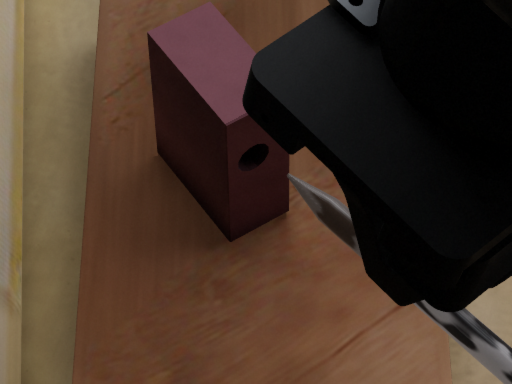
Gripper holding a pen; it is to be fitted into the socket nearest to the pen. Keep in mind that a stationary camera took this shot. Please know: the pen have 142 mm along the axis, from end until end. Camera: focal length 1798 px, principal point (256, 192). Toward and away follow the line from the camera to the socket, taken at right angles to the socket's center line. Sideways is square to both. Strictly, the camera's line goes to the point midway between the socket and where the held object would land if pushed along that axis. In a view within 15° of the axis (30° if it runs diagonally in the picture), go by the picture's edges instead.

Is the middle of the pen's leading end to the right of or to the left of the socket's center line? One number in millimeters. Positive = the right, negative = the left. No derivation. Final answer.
4.3
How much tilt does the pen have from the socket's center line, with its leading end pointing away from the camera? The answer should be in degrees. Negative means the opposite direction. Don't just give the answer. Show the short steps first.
If it were straight, the pen would be seen about 60° from end-on
It's seen about 68° from end-on
Its rear end leans 68 - 60 = 8° further from the camera, so its leading end points nearer to the camera
So: -8
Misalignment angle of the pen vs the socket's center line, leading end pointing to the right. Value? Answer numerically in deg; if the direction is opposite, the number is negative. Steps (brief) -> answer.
Leading end at (287, 174)
50 mm back along its center line: (418, 287)
If it were straight, that would be at (393, 298)
The difference has a component of 25.8 px to the right
At about 3.76 px/mm, that's 25.8 / 3.76 = 6.9 mm
Its rear end leans asin(6.9 / 50) = 8° that way, so its leading end points to the left
So: -8
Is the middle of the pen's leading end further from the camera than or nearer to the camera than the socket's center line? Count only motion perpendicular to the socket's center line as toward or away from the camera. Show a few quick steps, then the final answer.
Leading end at (287, 174), socket at (253, 157)
Gap along the axis ≈ 15.1 mm
Pushed straight in, it lands at (257, 139)
Its miss has a component of 10.9 px nearer to the camera
Scale that way ≈ 1.85 px/mm
Offset = 10.9 / 1.85 = 5.9 mm
So: Nearer
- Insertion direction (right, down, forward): [-0.55, -0.66, 0.51]
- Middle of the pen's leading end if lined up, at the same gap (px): (283, 192)
